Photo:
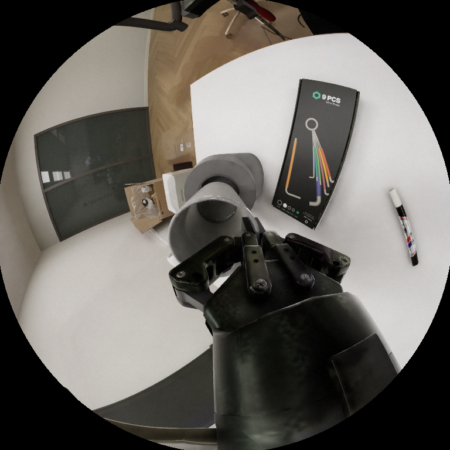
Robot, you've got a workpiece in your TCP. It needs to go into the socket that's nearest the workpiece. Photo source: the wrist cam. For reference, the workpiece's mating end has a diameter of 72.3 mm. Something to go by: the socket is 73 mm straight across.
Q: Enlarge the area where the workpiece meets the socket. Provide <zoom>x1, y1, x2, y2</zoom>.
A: <zoom>130, 120, 310, 300</zoom>
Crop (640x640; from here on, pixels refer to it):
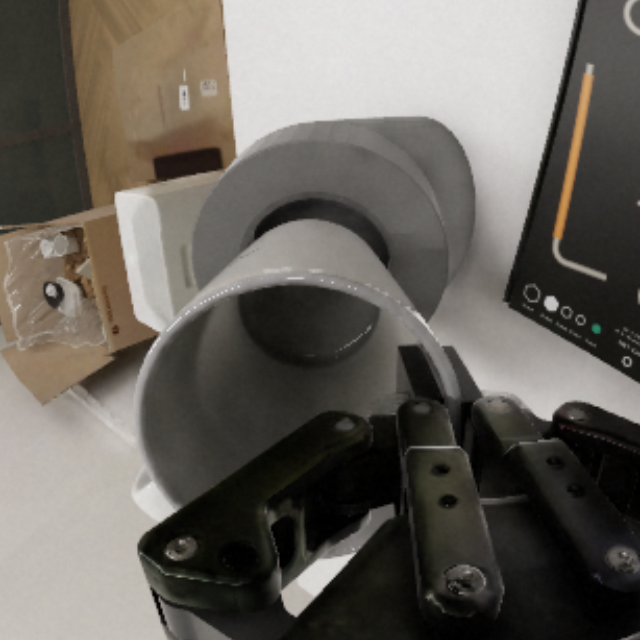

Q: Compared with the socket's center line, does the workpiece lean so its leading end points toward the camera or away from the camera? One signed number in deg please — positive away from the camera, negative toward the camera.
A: +14

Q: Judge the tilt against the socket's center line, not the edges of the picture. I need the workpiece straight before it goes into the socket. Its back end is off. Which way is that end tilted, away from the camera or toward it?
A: Toward the camera.

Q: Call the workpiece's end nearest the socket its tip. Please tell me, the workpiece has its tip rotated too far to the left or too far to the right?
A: Too far to the left.

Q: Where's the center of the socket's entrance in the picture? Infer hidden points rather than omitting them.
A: x=317, y=267

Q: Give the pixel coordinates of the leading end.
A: x=310, y=294

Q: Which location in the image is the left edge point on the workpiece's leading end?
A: x=235, y=280

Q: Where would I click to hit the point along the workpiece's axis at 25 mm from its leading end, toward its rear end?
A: x=308, y=311

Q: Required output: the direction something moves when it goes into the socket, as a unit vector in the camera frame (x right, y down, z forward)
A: [0.06, -0.61, 0.79]

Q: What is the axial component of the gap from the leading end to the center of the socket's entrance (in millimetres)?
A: 28

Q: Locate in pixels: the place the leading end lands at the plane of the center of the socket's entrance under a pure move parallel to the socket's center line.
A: x=316, y=267

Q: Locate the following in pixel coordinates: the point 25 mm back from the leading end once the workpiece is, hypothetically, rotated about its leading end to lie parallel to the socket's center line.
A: x=303, y=324
